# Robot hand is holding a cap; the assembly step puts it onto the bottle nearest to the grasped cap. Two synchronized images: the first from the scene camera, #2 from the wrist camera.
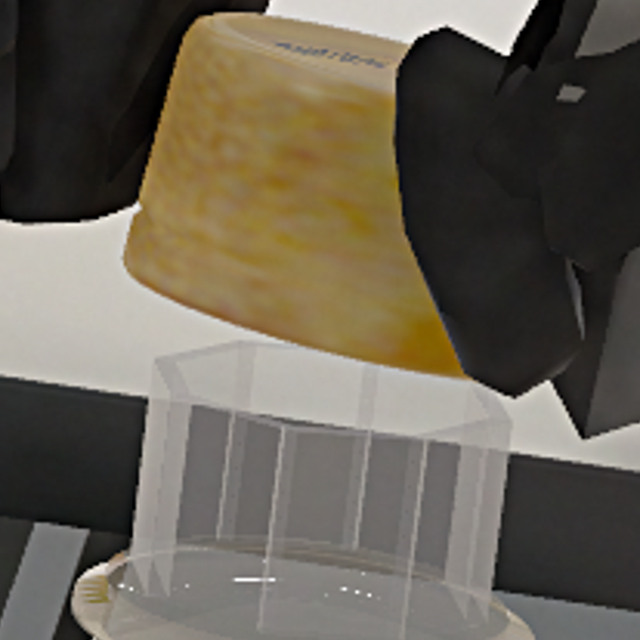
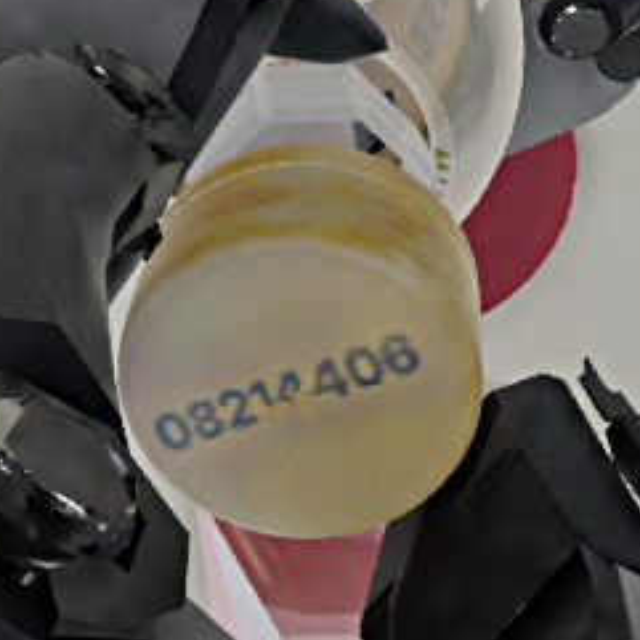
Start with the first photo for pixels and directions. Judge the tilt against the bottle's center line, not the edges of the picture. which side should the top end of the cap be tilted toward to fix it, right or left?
left
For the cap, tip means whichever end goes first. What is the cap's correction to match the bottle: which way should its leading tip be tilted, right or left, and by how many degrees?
Right, 7 degrees
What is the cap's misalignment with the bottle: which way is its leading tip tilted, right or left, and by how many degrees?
Left, 7 degrees
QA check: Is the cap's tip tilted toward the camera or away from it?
The tip is tilted 6° toward the camera.
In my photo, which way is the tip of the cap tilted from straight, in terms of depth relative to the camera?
Toward the camera
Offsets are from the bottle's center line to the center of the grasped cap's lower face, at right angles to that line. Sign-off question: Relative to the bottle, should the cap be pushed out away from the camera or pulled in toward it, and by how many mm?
In toward the camera, 5.1 mm
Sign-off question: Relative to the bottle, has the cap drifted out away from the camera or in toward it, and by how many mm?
Out away from the camera, 5.1 mm
